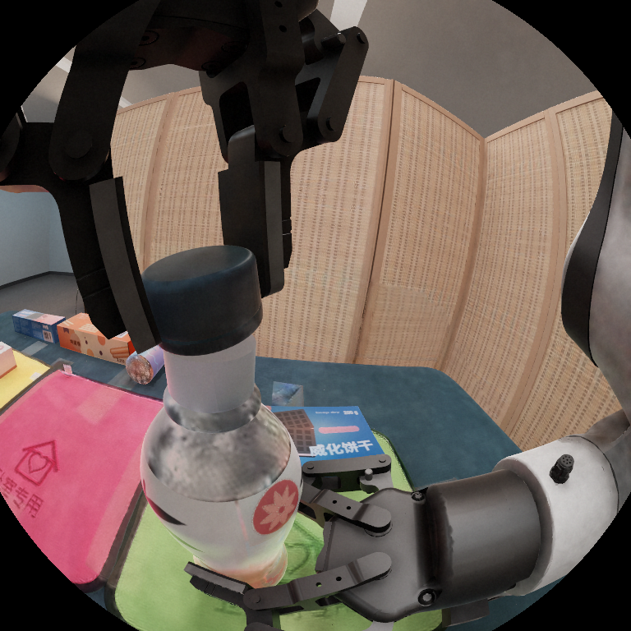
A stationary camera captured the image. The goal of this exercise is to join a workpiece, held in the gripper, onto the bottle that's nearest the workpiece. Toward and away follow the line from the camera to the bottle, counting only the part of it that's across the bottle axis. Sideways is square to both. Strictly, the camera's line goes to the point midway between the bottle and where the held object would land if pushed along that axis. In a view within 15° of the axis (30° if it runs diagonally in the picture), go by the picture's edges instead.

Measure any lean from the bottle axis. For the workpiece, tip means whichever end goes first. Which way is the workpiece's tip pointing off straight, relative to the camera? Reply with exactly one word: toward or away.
away
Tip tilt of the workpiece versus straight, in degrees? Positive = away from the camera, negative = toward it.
+10°
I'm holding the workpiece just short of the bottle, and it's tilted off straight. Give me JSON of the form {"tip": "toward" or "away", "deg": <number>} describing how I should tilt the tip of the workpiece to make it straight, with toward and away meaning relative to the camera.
{"tip": "toward", "deg": 10}
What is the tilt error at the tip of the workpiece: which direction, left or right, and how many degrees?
Right, 13°
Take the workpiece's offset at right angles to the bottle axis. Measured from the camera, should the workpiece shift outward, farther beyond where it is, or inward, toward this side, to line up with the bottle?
Inward
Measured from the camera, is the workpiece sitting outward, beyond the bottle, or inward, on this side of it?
Outward
